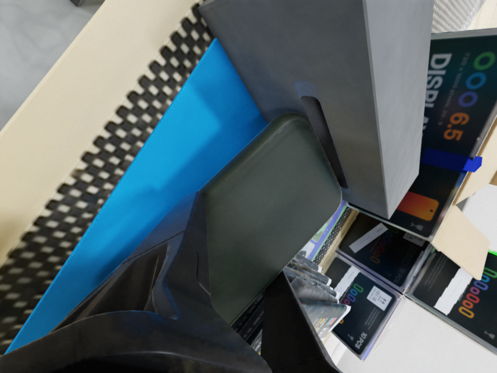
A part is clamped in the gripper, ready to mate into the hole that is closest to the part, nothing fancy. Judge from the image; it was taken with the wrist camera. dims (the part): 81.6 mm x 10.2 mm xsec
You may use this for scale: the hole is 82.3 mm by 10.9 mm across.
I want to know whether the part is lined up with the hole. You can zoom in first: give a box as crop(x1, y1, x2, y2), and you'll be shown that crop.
crop(120, 0, 420, 300)
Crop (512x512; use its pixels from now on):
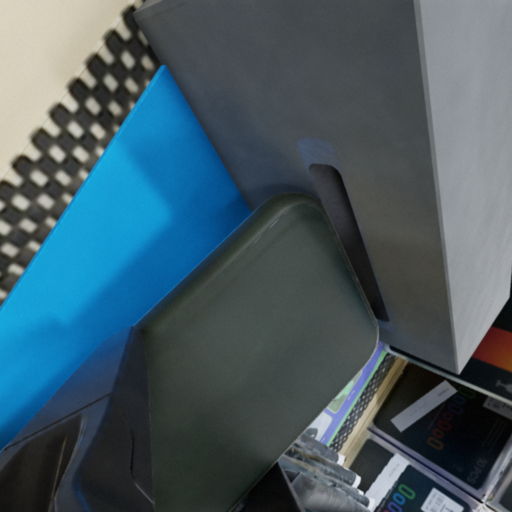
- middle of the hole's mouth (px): [356, 258]
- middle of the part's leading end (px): [347, 269]
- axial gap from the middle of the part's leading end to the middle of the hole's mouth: 3.6 mm
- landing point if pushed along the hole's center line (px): [353, 261]
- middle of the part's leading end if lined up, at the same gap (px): [350, 266]
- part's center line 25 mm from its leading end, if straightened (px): [307, 323]
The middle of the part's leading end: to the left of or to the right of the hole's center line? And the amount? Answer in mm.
0.1 mm left
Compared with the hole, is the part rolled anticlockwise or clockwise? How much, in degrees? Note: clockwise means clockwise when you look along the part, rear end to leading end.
10° anticlockwise
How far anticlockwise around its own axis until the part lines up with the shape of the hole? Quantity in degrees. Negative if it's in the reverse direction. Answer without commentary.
-10
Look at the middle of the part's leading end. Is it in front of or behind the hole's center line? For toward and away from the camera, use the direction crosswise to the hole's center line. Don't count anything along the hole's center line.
behind
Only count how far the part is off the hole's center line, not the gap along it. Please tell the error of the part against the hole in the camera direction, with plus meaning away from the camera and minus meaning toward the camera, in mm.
+3.0 mm
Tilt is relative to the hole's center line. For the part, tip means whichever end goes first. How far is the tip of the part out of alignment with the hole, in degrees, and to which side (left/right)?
7 degrees, right
